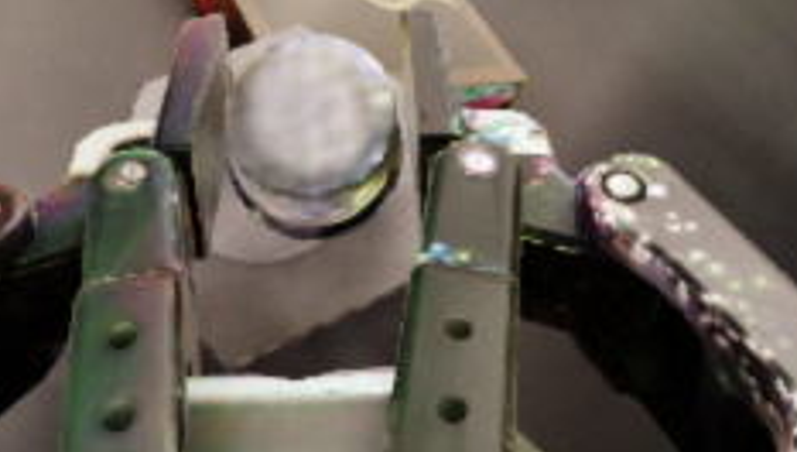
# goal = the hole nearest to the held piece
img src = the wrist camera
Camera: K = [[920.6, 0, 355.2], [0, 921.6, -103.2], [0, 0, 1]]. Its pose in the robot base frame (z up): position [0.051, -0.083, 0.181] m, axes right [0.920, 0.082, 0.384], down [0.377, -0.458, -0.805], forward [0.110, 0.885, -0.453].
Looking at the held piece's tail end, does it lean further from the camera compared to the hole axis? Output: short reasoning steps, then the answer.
Leading end at (315, 152)
10 mm back along its center line: (311, 130)
If it were straight, that would be at (309, 123)
The difference has a component of 7.0 px nearer to the camera
At about 4.97 px/mm, that's 7.0 / 4.97 = 1.4 mm
Its tail end leans asin(1.4 / 10) = 8° that way, so its leading end points further from the camera
So: no

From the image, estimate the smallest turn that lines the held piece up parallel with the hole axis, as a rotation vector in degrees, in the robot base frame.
[-7, -3, -4]

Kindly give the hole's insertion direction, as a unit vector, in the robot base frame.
[0.41, 0.31, -0.86]

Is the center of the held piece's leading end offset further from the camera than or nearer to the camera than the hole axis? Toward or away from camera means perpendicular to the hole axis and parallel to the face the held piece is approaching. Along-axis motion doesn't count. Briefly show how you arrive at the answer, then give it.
Leading end at (315, 152), hole at (268, 171)
Gap along the axis ≈ 9.1 mm
Pushed straight in, it lands at (320, 176)
Its miss has a component of 18.2 px nearer to the camera
Scale that way ≈ 4.73 px/mm
Offset = 18.2 / 4.73 = 3.8 mm
So: nearer

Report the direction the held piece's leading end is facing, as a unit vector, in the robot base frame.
[0.34, 0.43, -0.84]

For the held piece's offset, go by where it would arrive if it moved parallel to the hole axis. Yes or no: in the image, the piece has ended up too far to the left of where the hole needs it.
No

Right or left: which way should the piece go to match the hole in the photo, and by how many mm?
Left, 9.3 mm

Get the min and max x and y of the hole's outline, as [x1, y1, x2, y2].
[178, 93, 359, 262]

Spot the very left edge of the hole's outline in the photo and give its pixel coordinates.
(178, 196)

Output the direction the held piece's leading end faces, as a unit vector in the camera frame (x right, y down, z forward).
[0.03, 0.61, 0.79]

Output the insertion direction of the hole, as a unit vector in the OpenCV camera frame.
[0.07, 0.71, 0.70]

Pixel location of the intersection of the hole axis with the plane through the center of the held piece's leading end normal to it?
(262, 147)
